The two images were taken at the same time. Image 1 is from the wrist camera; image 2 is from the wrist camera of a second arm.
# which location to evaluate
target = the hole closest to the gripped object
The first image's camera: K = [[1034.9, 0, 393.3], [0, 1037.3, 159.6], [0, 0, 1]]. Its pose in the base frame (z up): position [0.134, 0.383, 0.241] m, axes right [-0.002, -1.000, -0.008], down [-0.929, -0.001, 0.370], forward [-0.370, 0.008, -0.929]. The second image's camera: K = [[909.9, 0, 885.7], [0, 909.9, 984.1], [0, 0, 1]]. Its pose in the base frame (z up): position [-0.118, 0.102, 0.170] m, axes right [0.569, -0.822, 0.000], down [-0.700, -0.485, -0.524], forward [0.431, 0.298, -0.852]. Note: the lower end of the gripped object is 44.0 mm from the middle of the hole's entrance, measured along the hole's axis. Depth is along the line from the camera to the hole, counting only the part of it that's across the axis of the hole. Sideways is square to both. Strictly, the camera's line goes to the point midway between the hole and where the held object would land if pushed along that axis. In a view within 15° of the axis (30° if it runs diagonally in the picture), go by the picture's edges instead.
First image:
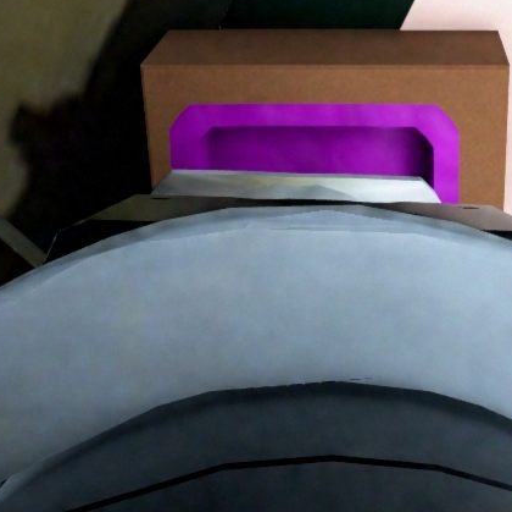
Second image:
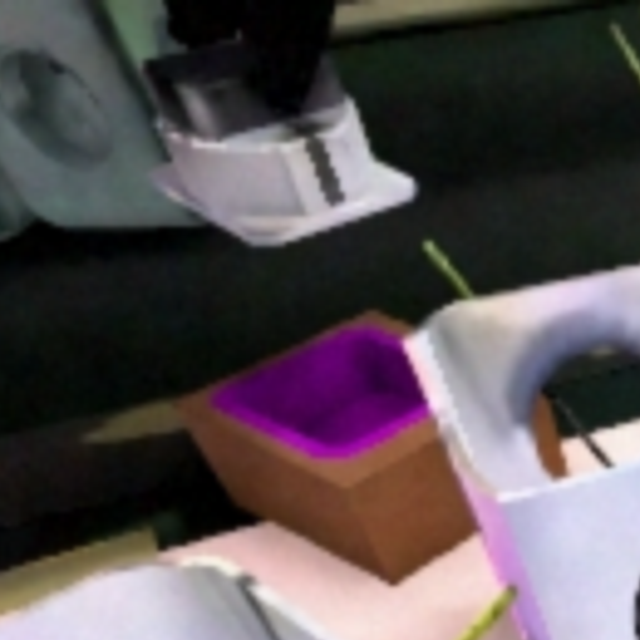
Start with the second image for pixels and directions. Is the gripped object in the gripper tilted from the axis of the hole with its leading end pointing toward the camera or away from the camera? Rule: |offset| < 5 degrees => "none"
none

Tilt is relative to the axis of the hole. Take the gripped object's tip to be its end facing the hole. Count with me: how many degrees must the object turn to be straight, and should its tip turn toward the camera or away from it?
3 degrees, toward the camera.

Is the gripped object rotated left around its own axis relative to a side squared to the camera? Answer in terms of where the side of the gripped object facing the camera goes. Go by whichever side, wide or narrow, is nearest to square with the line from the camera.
No

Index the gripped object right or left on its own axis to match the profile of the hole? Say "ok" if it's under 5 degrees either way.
ok

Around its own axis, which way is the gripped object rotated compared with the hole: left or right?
Left

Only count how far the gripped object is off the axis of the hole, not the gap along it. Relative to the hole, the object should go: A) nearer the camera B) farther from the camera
A

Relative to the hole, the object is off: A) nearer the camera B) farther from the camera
B

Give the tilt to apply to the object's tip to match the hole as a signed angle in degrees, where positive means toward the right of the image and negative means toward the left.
+3°

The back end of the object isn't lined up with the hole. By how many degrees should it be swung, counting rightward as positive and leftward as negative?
-3°
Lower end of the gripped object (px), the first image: (294, 291)
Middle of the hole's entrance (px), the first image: (316, 228)
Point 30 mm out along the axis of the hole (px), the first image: (305, 294)
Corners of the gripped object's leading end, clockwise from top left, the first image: (148, 164), (444, 174), (425, 405), (154, 401)
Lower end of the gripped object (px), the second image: (289, 194)
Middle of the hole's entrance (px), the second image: (348, 388)
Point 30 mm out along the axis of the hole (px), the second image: (293, 269)
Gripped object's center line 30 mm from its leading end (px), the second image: (225, 34)
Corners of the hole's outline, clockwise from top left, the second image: (223, 397), (358, 332), (471, 380), (337, 452)
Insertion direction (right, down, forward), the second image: [0.00, 0.52, 0.85]
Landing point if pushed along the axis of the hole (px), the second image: (370, 376)
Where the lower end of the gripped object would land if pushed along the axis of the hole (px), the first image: (313, 194)

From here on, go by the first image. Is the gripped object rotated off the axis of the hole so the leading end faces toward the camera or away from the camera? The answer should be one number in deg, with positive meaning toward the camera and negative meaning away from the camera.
-2

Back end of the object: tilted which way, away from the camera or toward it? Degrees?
Toward the camera, 2°
